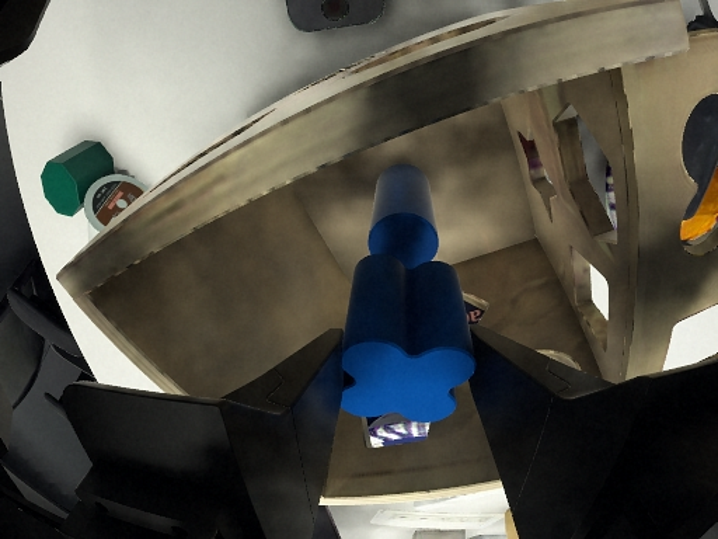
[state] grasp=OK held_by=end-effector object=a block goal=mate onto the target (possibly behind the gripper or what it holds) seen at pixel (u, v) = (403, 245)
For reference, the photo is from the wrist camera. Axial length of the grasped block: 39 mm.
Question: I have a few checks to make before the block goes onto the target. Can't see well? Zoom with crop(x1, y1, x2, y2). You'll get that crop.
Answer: crop(250, 170, 530, 450)
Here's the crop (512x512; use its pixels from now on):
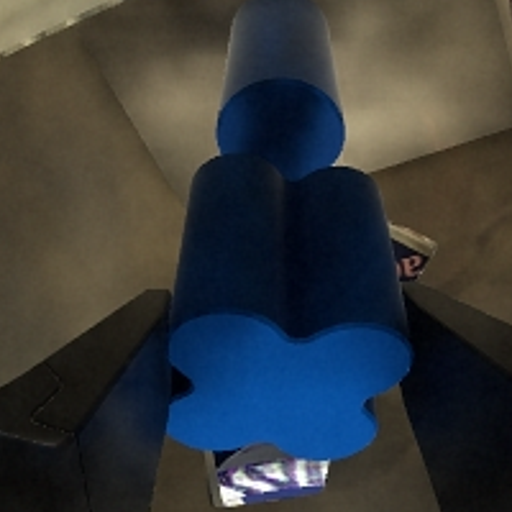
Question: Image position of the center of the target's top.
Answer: (280, 137)
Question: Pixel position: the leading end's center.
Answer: (279, 234)
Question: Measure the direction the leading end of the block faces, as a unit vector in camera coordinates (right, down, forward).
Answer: [0.09, -0.58, 0.81]
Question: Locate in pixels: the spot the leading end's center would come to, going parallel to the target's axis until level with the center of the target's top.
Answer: (279, 159)
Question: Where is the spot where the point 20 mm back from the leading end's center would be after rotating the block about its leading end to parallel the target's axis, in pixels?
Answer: (277, 309)
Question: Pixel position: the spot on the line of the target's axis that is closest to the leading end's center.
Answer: (280, 211)
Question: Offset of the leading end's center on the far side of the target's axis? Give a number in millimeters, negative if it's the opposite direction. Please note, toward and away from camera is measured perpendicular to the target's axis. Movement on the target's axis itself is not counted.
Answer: 6
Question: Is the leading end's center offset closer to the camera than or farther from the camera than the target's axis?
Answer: Farther
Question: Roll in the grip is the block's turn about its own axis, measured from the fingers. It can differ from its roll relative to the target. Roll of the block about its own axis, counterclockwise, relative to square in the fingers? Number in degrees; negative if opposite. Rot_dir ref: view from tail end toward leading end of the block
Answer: -7.9
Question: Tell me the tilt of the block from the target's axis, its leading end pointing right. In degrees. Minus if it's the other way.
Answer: -0.8
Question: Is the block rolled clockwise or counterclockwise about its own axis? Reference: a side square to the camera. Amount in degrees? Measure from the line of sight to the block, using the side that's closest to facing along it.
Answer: 10.1 degrees clockwise
